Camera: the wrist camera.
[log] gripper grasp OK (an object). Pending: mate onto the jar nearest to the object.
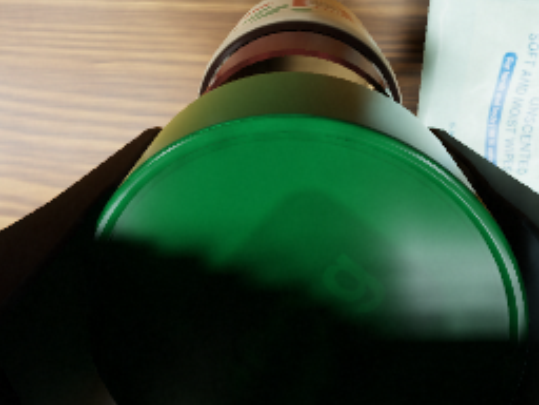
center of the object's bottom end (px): [294, 235]
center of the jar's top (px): [295, 153]
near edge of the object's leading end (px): [301, 71]
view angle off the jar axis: 31.1°
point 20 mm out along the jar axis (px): [292, 202]
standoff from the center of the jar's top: 29.5 mm
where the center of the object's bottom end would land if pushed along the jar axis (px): [297, 154]
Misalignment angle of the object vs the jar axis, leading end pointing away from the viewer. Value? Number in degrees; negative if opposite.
4.2
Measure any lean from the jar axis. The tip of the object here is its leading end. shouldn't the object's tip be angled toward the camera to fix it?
yes
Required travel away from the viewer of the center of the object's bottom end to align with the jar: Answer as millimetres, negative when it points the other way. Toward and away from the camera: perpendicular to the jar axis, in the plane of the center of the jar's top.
-0.2
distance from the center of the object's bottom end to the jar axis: 0.7 mm
